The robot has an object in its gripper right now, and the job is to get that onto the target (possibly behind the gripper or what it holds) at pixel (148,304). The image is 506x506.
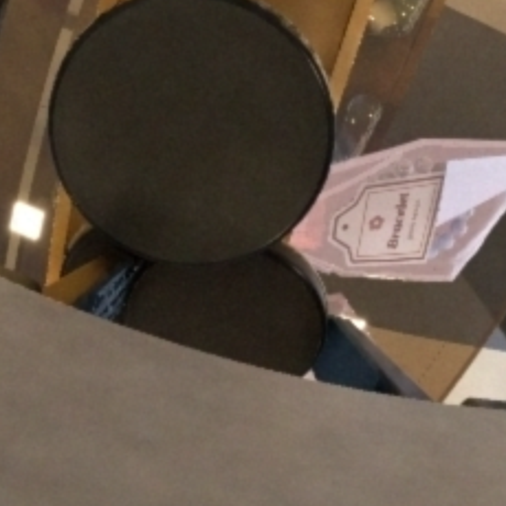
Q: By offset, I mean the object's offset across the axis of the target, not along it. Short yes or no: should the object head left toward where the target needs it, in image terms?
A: Yes
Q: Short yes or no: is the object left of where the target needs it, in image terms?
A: No
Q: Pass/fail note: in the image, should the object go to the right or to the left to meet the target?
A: To the left
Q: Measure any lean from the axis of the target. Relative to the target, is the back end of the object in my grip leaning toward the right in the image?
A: No
